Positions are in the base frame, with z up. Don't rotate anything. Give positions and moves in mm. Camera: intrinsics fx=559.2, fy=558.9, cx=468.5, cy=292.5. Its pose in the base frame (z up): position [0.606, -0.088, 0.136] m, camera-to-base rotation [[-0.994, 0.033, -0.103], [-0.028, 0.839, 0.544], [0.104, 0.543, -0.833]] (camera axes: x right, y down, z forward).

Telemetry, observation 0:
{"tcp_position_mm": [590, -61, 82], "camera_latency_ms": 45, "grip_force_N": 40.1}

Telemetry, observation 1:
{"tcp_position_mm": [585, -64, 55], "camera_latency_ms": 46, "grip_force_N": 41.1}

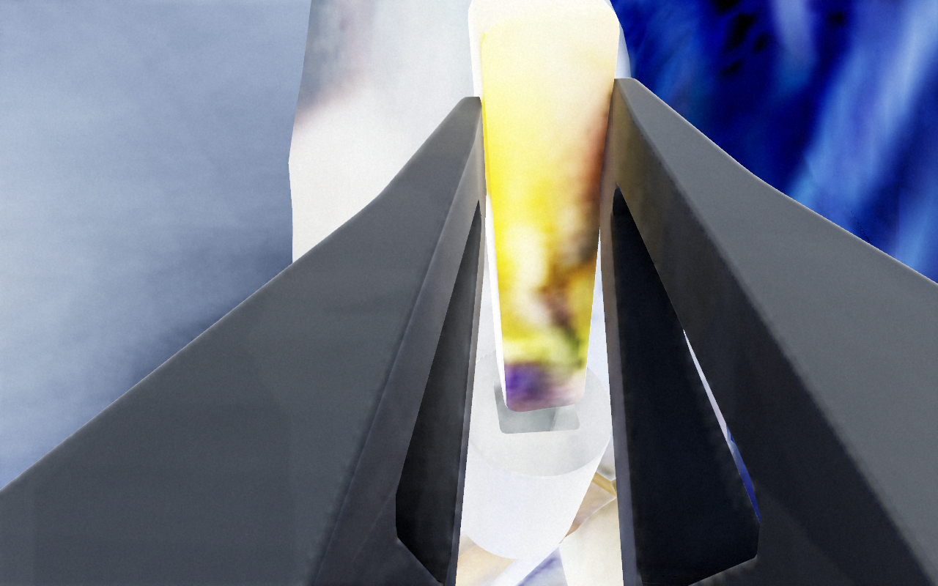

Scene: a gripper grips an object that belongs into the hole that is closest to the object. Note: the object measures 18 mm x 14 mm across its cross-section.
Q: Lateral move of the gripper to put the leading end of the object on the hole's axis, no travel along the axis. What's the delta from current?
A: [-1, 0, -2]
